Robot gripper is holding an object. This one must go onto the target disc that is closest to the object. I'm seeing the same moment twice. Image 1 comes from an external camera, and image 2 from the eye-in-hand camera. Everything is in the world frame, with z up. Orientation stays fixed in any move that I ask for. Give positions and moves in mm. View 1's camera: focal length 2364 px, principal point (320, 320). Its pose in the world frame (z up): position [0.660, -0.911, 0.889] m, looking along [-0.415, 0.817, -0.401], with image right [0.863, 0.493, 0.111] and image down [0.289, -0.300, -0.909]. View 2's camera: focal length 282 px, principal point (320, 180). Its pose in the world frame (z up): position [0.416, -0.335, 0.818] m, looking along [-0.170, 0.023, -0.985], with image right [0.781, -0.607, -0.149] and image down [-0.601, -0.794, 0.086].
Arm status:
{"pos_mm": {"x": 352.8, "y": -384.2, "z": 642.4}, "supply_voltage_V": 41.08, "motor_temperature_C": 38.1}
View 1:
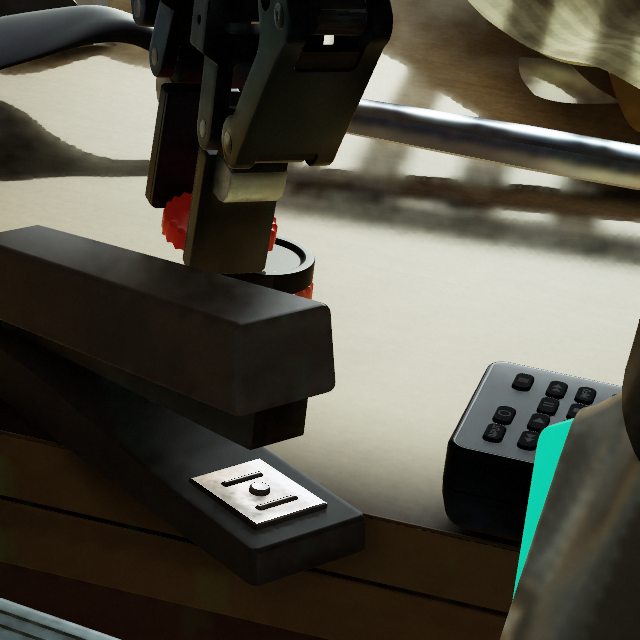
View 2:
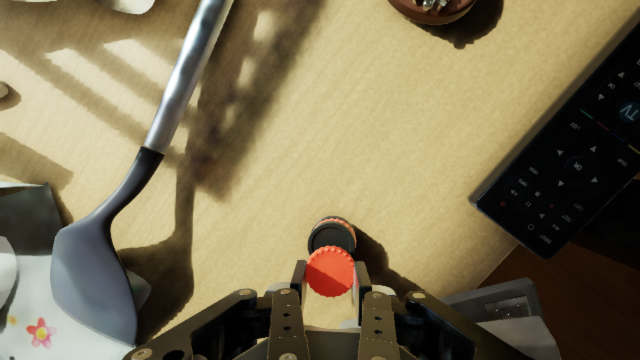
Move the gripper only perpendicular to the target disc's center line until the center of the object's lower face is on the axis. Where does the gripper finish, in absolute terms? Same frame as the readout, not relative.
{"x": 360.5, "y": -373.6, "z": 642.4}
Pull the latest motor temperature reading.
38.1 C
